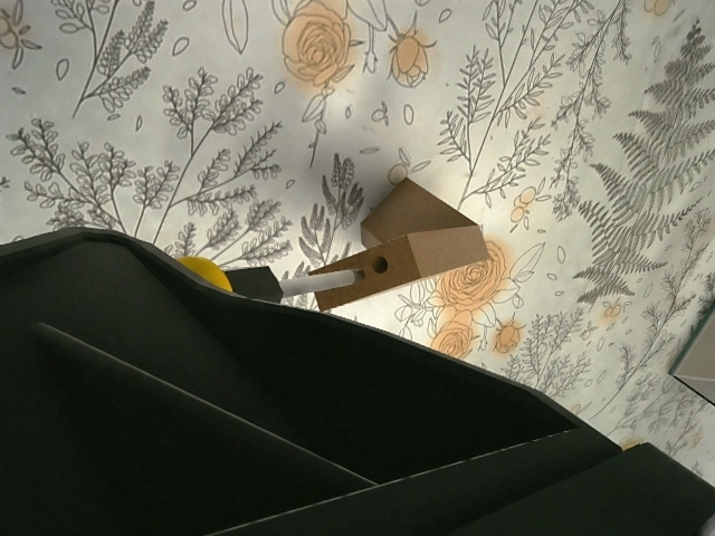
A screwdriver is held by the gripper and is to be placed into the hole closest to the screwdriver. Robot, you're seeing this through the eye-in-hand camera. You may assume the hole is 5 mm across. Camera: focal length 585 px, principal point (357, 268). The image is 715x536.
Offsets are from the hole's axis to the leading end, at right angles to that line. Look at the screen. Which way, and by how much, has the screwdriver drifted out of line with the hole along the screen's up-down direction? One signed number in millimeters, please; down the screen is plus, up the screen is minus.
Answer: +1.7 mm
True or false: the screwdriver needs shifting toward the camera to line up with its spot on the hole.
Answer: True
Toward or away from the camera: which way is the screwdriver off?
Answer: Away from the camera
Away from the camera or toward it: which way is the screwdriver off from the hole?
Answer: away
